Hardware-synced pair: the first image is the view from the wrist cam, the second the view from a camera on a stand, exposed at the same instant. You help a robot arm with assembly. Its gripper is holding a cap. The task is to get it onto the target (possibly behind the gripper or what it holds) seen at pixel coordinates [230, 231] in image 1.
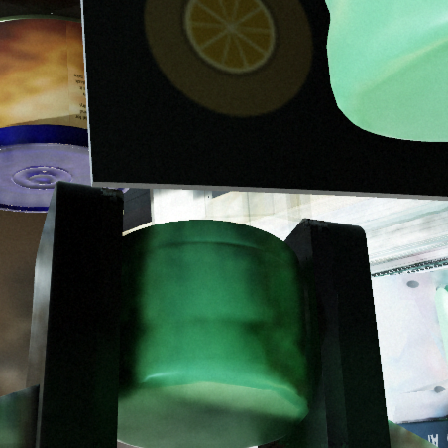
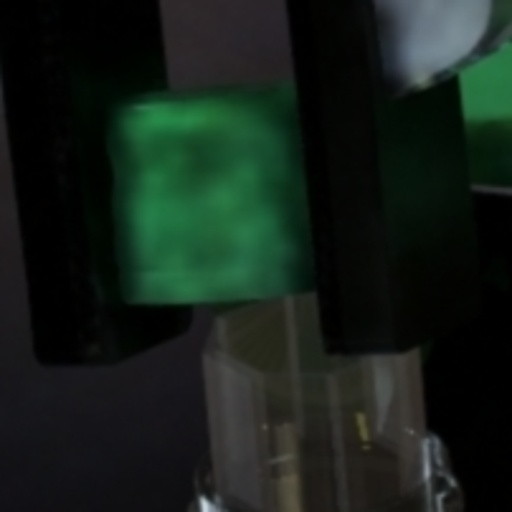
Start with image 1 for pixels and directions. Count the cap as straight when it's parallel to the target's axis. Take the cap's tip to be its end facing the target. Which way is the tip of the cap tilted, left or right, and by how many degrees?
Right, 2 degrees
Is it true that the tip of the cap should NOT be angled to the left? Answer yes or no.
no
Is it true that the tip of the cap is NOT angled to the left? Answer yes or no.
yes
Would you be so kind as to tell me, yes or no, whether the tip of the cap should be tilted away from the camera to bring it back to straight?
No
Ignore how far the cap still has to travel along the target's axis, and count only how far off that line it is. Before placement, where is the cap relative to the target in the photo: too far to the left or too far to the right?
It's too far to the left.
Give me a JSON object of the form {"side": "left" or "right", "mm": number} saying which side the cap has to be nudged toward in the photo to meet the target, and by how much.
{"side": "right", "mm": 5}
